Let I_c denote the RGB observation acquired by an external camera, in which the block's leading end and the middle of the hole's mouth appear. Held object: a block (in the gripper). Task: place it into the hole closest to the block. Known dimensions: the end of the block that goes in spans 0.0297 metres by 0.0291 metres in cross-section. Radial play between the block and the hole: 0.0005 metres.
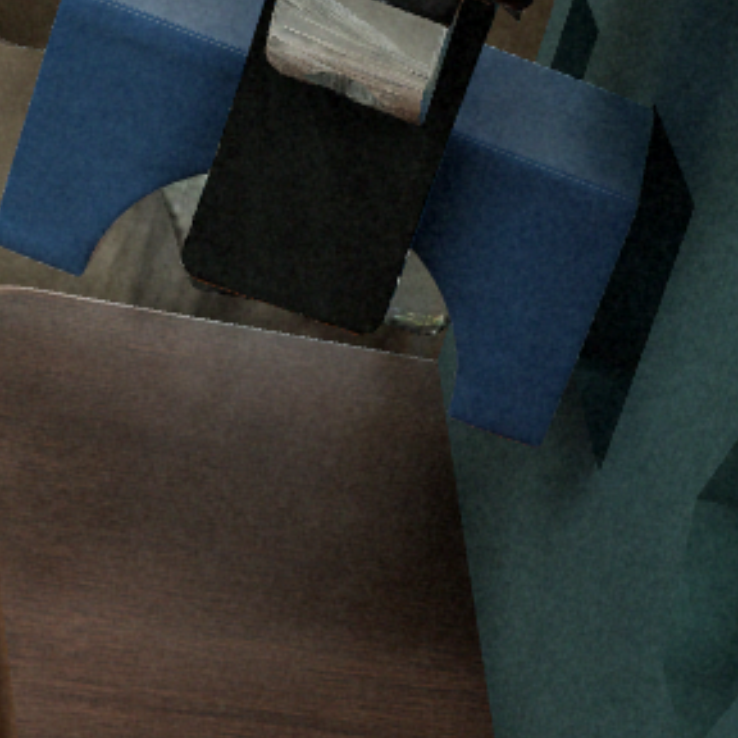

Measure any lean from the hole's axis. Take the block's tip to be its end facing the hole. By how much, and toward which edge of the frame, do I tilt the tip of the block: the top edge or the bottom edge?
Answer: 6° toward the top edge

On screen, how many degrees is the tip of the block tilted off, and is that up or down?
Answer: 6°, down

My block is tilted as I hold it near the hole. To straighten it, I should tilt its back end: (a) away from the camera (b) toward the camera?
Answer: b

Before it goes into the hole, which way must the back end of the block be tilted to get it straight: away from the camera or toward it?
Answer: The back end must be tilted 9° toward the camera.

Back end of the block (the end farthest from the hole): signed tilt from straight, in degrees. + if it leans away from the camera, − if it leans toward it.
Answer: 9°
